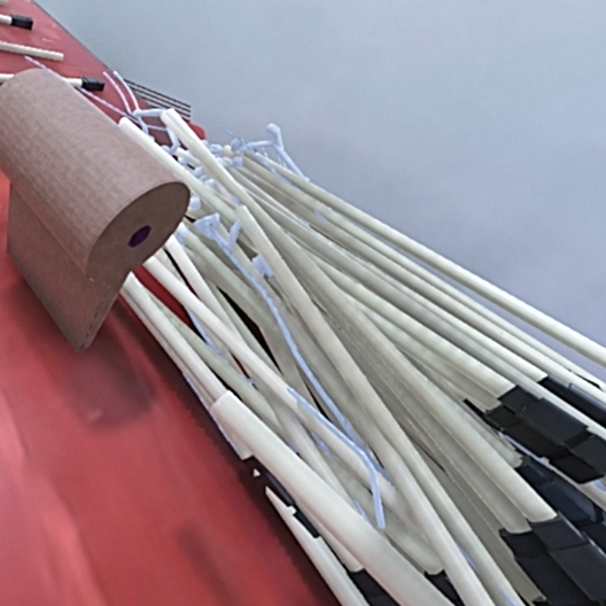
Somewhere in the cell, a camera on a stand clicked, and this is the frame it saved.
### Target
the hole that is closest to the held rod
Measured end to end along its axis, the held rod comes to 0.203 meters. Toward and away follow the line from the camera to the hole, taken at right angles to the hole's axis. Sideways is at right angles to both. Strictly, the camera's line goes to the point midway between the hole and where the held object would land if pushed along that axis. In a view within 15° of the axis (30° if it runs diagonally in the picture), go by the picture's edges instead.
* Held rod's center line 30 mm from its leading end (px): [391, 569]
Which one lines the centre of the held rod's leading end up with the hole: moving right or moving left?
Right
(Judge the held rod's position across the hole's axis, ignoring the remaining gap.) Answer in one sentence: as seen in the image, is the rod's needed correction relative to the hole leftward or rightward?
Its needed correction is rightward.
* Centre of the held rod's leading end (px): [219, 399]
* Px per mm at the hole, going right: 4.6
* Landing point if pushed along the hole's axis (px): [105, 267]
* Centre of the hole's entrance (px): [139, 236]
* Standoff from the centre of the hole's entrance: 35 mm
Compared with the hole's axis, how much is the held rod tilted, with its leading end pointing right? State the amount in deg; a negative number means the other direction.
-5.5
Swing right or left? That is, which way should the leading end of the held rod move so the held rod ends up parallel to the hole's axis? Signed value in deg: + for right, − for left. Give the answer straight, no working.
5.5
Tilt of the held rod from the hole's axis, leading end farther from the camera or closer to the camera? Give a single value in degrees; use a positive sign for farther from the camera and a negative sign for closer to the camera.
4.3
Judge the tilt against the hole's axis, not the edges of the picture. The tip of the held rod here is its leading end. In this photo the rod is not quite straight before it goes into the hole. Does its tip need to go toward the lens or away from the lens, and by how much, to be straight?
Toward the lens, 4.3°
